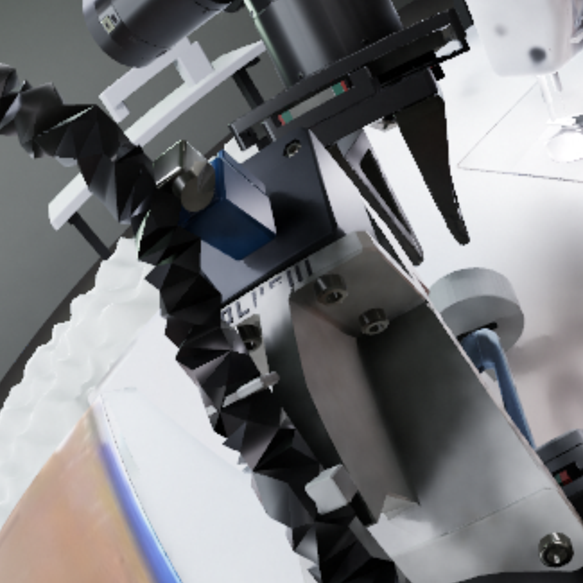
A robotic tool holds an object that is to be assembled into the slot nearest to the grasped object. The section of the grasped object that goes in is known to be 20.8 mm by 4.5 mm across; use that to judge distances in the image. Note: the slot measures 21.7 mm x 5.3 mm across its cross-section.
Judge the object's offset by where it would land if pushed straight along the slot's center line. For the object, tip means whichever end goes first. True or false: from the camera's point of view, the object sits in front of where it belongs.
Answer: True
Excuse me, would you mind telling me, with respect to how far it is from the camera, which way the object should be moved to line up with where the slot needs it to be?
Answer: Farther from the camera
